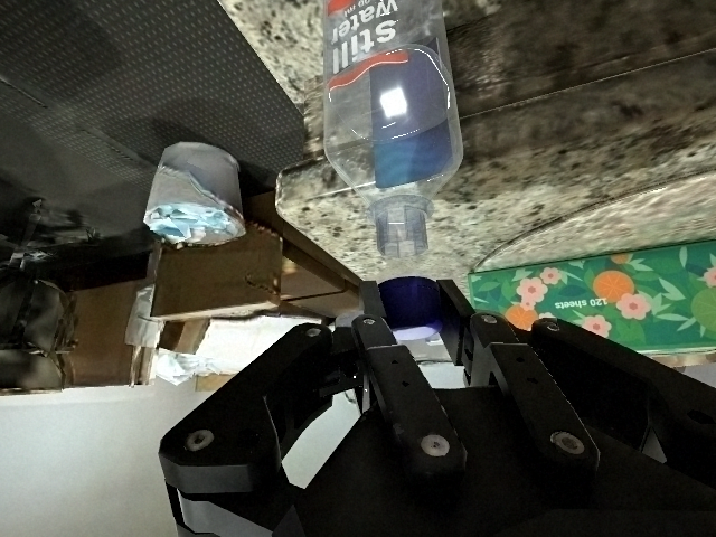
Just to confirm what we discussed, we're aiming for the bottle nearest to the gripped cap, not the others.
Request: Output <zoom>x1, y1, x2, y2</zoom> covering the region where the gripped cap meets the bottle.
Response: <zoom>340, 220, 500, 380</zoom>
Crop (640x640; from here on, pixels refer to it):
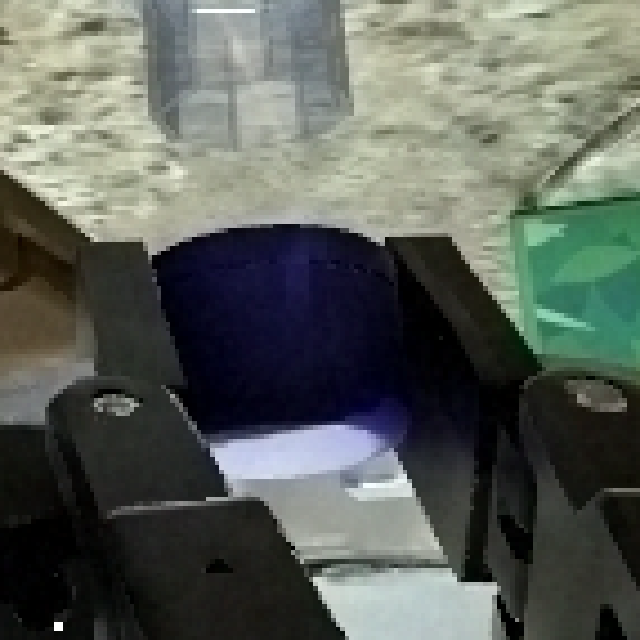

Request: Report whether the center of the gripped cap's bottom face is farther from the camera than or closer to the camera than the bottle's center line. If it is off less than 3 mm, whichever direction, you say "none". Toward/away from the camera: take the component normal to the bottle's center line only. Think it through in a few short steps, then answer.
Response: Leading end at (263, 274), bottle at (251, 115)
Gap along the axis ≈ 18.7 mm
Pushed straight on, it lands at (251, 121)
Its miss has a component of 5.7 px farther from the camera
Scale that way ≈ 3.1 px/mm
Offset = 5.7 / 3.1 = 1.8 mm
Final answer: none

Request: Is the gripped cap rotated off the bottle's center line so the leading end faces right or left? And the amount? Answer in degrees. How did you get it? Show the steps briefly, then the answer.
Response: Leading end at (263, 274)
20 mm back along its center line: (278, 447)
If it were straight, that would be at (277, 451)
The difference has a component of 1.2 px right
At about 9.29 px/mm, that's 1.2 / 9.29 = 0.1 mm
Its rear end leans asin(0.1 / 20) = 0° that way
Final answer: 0°

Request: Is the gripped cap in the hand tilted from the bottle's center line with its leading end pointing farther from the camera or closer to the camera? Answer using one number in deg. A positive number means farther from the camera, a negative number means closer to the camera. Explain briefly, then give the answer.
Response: If it were straight, the gripped cap would be seen about 75° from end-on
It's seen about 69° from end-on
Its rear end leans 75 - 69 = 6° closer to the camera, so its leading end points farther from the camera
Final answer: +6
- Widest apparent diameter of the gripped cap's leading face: 260 px
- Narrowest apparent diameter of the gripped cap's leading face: 95 px
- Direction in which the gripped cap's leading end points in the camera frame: [-0.03, -0.91, 0.42]
